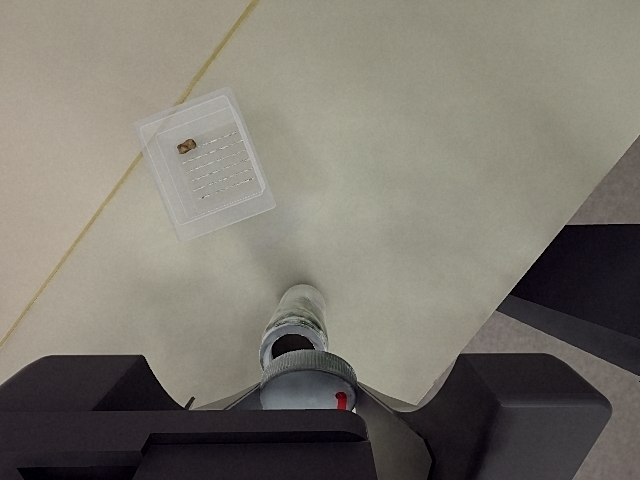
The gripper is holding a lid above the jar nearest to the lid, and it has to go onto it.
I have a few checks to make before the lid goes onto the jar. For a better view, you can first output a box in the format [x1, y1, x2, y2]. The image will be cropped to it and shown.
[210, 270, 400, 460]
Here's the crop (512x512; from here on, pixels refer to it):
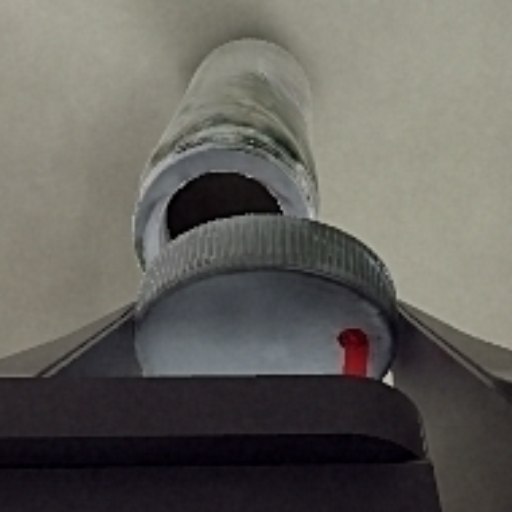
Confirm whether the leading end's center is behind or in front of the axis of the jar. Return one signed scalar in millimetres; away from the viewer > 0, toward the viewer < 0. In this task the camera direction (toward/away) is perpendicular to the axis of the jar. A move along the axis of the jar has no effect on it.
-2.9
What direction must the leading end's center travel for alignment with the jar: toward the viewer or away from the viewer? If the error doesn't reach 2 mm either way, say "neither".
Away
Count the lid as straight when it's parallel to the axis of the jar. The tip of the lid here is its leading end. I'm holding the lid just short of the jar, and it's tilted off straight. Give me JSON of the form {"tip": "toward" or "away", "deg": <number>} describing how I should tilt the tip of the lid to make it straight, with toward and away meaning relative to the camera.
{"tip": "away", "deg": 25}
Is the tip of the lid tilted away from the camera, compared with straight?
No
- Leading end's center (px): (268, 298)
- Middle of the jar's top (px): (223, 235)
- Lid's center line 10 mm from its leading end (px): (266, 348)
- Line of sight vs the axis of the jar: 28°
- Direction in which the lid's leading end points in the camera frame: [0.00, -0.46, 0.89]
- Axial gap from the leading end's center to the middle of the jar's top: 28.1 mm
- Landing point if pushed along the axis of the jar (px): (272, 230)
